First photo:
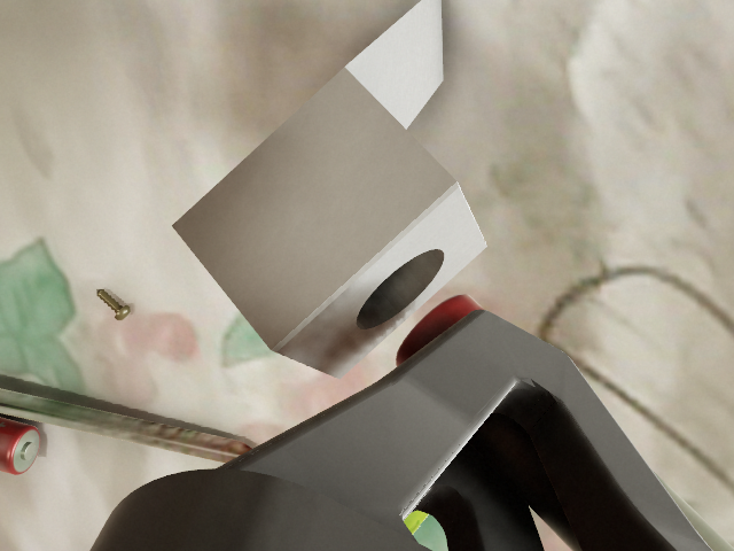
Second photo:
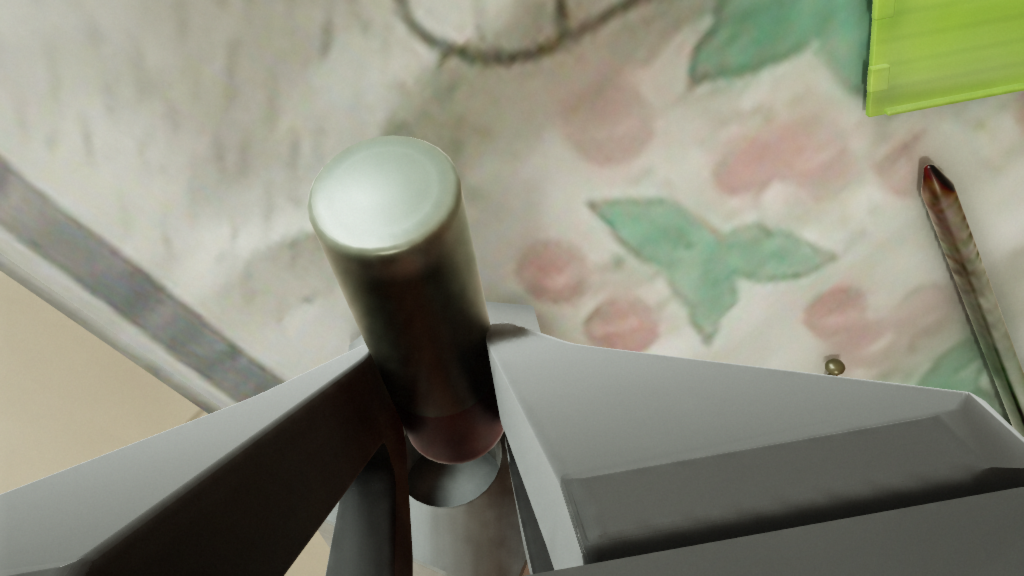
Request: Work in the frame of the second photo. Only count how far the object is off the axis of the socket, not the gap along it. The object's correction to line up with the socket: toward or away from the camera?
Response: Toward

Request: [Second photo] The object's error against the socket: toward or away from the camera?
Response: Away

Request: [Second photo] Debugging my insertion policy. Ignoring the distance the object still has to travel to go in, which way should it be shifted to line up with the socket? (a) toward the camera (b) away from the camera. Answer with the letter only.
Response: a

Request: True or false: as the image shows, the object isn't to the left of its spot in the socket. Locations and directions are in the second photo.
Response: True

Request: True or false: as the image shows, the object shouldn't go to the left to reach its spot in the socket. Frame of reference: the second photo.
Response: False

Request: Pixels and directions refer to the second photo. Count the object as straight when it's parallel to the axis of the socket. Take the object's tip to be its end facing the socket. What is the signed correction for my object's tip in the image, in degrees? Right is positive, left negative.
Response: -3°

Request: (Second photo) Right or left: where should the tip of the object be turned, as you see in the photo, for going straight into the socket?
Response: left
